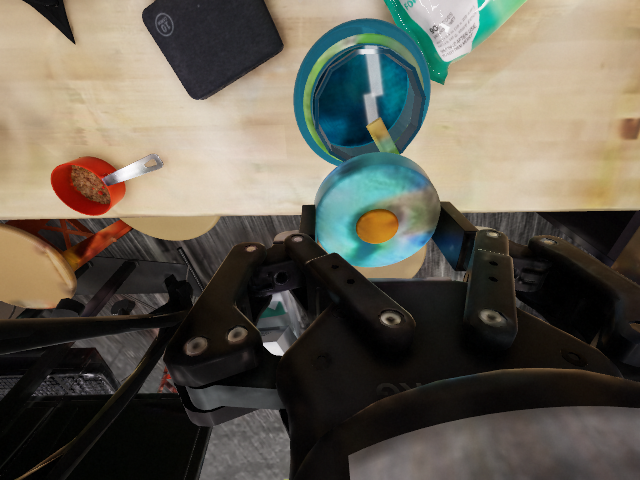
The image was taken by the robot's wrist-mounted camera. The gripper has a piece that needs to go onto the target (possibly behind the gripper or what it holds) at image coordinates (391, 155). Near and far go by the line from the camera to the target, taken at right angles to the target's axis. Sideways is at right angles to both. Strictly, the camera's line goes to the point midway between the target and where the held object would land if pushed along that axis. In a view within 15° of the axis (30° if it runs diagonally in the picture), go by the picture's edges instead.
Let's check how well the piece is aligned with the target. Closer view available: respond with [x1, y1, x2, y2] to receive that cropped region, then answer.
[290, 90, 490, 290]
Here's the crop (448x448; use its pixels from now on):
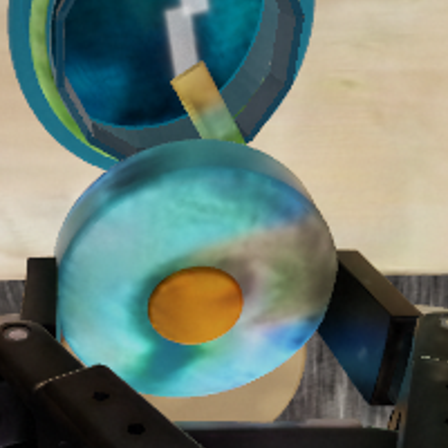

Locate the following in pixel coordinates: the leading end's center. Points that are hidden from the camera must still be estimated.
[184, 264]

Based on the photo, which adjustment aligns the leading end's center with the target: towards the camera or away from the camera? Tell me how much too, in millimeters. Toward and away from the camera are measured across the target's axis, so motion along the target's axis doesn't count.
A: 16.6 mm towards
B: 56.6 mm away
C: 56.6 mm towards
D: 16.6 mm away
A

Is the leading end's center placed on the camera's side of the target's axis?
no

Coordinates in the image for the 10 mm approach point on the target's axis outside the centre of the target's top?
[236, 160]

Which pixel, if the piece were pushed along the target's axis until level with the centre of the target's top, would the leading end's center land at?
[175, 236]

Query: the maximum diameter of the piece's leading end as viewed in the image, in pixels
271 px

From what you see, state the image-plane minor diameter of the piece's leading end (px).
219 px

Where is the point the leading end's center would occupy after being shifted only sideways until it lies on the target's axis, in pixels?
[242, 169]

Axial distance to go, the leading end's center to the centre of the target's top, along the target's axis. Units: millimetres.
17.2 mm

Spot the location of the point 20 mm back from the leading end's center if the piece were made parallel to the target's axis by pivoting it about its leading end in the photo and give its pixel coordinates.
[197, 303]

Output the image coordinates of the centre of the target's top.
[227, 147]

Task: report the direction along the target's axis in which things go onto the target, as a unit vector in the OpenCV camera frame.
[0.00, -0.55, 0.83]

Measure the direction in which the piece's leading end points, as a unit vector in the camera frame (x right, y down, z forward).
[-0.01, -0.63, 0.78]

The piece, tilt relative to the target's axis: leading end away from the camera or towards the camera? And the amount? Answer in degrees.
towards, 5°

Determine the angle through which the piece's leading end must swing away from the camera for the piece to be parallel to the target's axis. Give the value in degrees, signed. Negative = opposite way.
5
